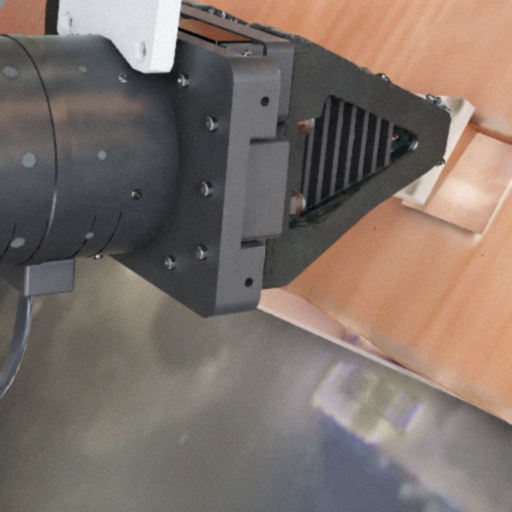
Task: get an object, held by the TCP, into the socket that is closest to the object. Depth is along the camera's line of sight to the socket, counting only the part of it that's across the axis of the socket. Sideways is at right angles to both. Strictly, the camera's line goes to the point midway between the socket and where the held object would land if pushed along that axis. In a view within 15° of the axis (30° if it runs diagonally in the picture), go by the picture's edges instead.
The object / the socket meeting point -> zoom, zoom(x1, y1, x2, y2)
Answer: zoom(202, 20, 512, 330)
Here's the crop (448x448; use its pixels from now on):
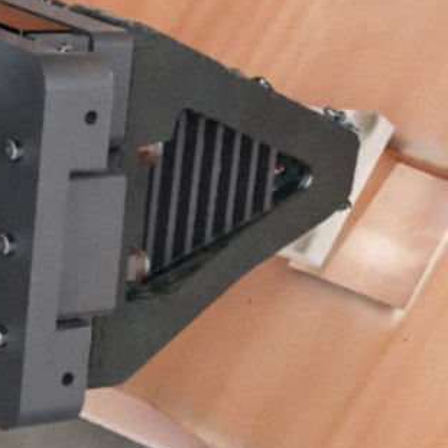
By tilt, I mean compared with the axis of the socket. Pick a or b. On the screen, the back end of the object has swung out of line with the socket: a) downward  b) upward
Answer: b
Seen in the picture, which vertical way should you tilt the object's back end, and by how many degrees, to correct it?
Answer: Down, 2°
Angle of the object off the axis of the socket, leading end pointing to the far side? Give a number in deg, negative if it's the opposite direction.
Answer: +1
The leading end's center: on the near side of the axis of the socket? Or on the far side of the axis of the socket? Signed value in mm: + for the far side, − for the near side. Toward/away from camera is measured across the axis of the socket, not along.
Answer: +17.4
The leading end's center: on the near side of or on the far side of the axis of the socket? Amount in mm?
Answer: 17.4 mm to the far side
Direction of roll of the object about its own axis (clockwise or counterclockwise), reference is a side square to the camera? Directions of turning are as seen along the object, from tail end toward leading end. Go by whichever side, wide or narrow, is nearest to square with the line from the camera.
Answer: Counterclockwise
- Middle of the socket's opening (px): (382, 221)
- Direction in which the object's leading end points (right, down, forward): [0.65, 0.45, 0.61]
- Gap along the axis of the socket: 3.2 mm
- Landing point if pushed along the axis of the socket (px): (331, 196)
